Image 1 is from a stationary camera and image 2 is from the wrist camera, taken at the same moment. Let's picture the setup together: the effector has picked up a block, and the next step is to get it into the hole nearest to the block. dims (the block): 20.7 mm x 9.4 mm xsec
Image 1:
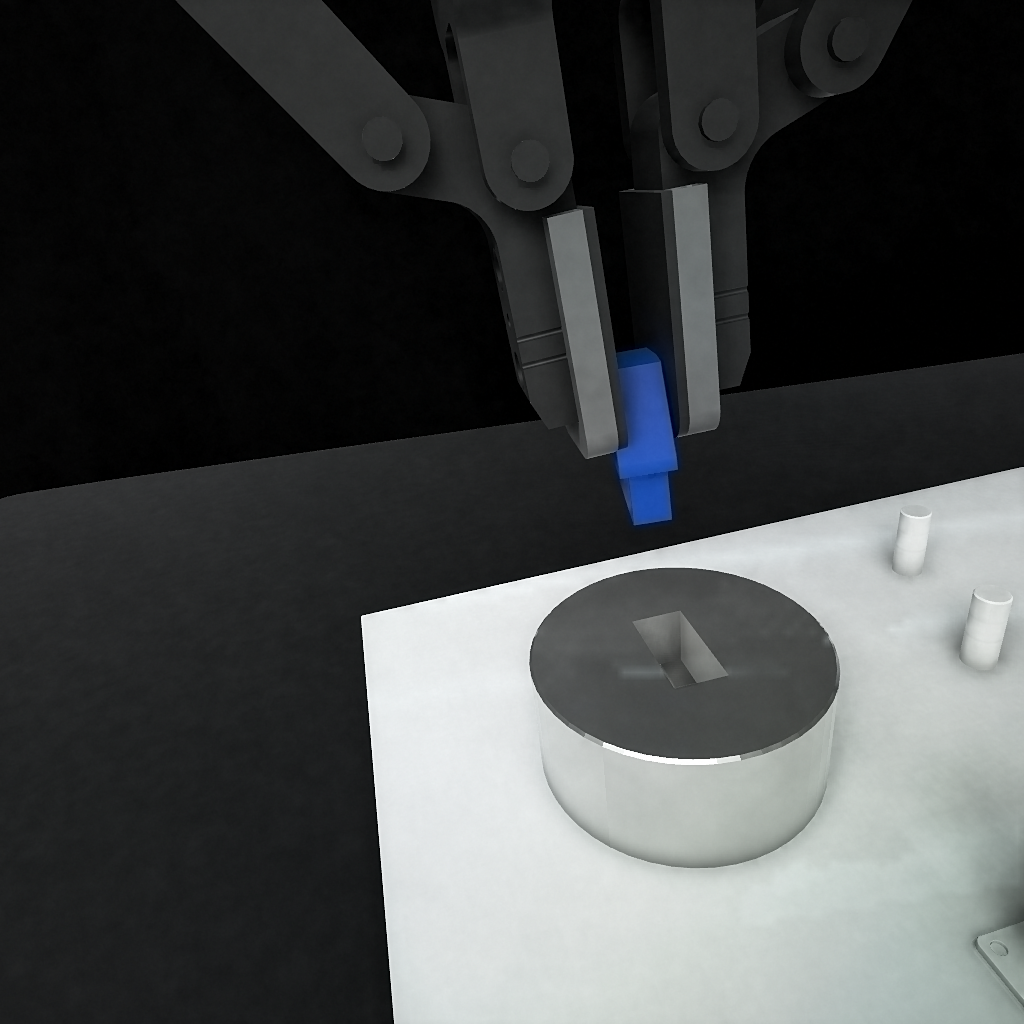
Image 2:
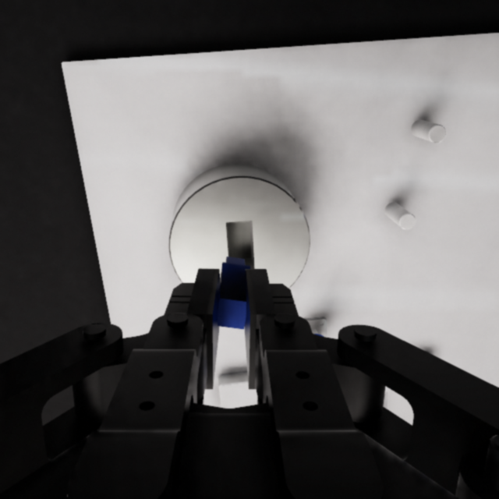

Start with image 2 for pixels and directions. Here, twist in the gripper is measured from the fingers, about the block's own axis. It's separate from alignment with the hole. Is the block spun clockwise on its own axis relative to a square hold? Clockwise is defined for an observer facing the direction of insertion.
yes

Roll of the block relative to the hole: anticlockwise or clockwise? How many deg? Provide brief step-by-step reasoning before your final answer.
Across its leading end, its midline runs from [222, 279] to [240, 282]
Matched to the hole, that would run from [222, 281] to [240, 280]
So it's rolled about 12° clockwise
=> clockwise, 12°

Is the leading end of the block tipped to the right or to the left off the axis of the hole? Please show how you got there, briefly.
Leading end at [231, 281]
20 mm back along its center line: [232, 305]
If it were straight, that would be at [235, 307]
The difference has a component of 3.4 px to the left
At about 3.13 px/mm, that's 3.4 / 3.13 = 1.1 mm
Its tail end leans asin(1.1 / 20) = 3° that way, so its leading end points to the right
=> right

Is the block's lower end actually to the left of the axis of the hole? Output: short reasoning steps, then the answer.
Leading end at [231, 281], hole at [240, 246]
Gap along the axis ≈ 34.8 mm
Pushed straight in, it lands at [226, 246]
Its miss has a component of 13.7 px to the left
Scale that way ≈ 2.36 px/mm
Offset = 13.7 / 2.36 = 5.8 mm
=> yes

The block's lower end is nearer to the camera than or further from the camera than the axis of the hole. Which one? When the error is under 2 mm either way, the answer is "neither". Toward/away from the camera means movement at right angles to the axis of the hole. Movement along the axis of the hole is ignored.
neither

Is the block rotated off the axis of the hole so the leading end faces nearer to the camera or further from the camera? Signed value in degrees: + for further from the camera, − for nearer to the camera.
2

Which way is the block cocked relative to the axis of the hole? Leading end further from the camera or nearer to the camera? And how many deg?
further, 2°

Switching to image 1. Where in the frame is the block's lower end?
[644, 499]

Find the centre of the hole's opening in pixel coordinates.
[677, 646]

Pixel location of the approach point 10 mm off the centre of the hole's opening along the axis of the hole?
[677, 606]

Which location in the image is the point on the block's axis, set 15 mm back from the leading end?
[635, 421]

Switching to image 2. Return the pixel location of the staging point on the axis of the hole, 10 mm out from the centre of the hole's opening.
[242, 255]

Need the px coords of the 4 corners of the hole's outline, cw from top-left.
[225, 222], [252, 220], [254, 269], [229, 271]

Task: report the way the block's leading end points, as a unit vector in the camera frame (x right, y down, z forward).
[-0.04, -0.33, 0.94]

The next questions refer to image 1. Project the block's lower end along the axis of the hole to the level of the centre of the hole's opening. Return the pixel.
[649, 652]

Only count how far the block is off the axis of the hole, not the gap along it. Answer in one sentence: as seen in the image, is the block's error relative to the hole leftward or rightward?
Its error is leftward.

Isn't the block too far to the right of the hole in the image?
No
